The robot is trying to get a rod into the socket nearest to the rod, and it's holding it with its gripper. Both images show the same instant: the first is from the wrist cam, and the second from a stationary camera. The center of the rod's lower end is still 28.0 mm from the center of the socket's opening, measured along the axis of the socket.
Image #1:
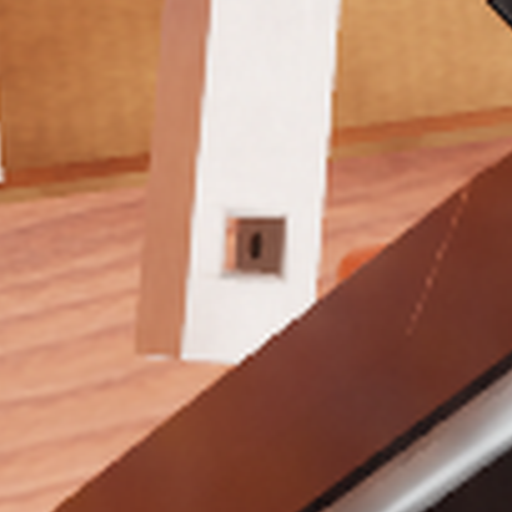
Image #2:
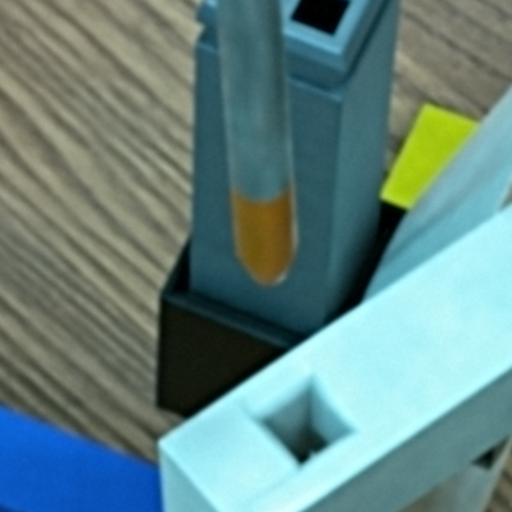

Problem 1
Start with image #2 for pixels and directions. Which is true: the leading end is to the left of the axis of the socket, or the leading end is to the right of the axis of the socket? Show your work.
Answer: Leading end at [268, 275], socket at [305, 422]
Gap along the axis ≈ 28.0 mm
Pushed straight in, it lands at [270, 423]
Its miss has a component of 35.0 px to the left
Scale that way ≈ 10.84 px/mm
Offset = 35.0 / 10.84 = 3.2 mm
Answer: left
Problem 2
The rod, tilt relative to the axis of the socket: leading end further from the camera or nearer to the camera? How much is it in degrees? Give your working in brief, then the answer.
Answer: If it were straight, the rod would be seen about 29° from end-on
It's seen about 36° from end-on
Its rear end leans 36 - 29 = 7° further from the camera, so its leading end points nearer to the camera
Answer: 7° nearer
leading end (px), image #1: [350, 275]
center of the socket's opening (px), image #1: [254, 243]
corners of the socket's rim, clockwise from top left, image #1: [227, 210], [286, 214], [281, 277], [222, 273]
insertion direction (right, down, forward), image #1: [-0.57, 0.03, 0.82]
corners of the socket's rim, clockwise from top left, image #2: [257, 417], [311, 380], [353, 427], [299, 465]
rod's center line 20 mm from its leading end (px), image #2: [258, 133]
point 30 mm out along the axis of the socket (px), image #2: [305, 263]
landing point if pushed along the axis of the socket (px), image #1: [234, 268]
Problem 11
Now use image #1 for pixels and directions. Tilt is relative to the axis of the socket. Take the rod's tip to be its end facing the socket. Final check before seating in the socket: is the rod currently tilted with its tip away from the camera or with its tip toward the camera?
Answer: It is tilted with its tip 7° away from the camera.
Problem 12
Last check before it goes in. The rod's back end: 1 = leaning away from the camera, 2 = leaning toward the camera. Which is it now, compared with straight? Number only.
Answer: 2
